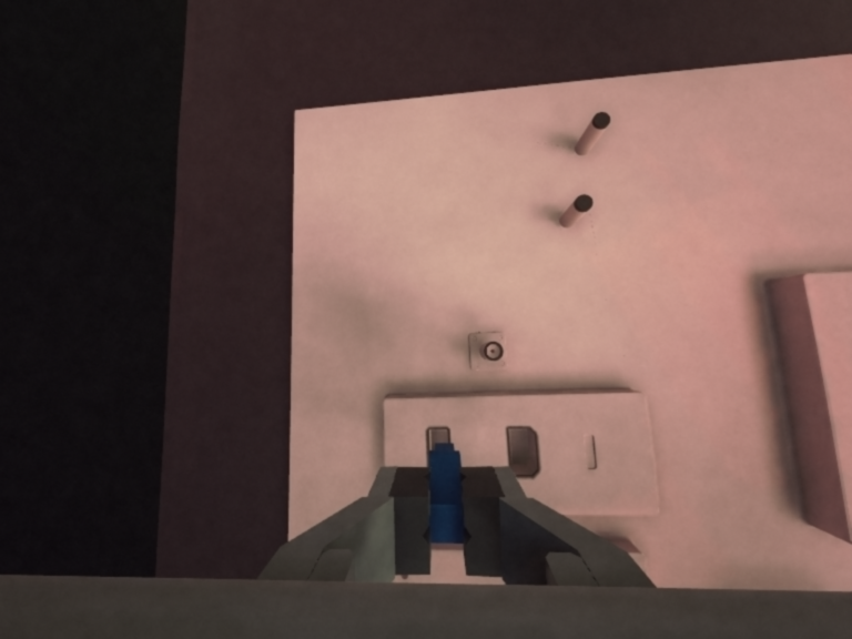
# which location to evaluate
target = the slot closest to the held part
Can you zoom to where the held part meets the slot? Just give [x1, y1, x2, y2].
[360, 340, 560, 540]
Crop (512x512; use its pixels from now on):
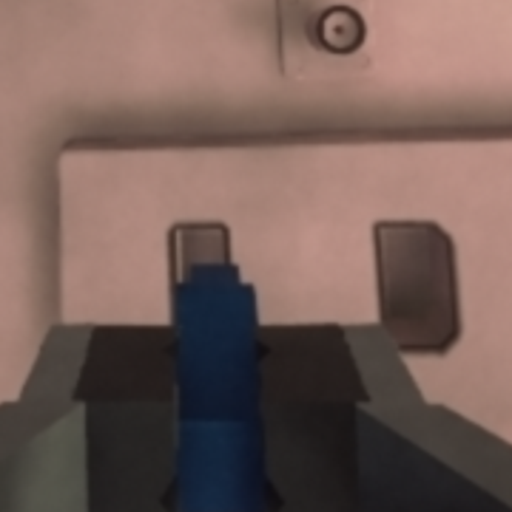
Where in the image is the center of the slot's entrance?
(201, 288)
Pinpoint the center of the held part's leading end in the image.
(217, 330)
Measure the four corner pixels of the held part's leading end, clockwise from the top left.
(190, 264), (238, 263), (244, 397), (196, 397)
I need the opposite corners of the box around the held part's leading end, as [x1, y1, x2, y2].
[190, 263, 244, 397]
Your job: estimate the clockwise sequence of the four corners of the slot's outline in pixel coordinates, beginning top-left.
(175, 230), (223, 229), (229, 348), (179, 348)
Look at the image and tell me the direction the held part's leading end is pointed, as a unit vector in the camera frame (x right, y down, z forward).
[0.05, 0.02, 1.00]
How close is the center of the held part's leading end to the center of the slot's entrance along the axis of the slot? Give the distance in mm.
30.2 mm
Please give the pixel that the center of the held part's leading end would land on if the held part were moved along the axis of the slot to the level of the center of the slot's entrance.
(218, 255)
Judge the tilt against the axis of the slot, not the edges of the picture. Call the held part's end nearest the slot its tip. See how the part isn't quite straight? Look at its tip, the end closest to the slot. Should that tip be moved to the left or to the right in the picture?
Right
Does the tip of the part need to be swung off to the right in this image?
Yes.
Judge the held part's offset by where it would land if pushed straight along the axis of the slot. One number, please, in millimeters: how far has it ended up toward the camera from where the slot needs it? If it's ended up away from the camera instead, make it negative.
+6.0 mm
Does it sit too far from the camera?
No.
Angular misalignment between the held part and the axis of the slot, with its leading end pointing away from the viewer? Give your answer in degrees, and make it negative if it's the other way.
-4
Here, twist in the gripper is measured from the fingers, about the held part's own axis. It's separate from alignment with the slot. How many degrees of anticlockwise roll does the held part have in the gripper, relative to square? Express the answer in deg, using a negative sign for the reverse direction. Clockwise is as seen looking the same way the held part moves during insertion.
1
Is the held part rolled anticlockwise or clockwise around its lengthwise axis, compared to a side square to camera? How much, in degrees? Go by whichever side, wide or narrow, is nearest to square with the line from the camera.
0°
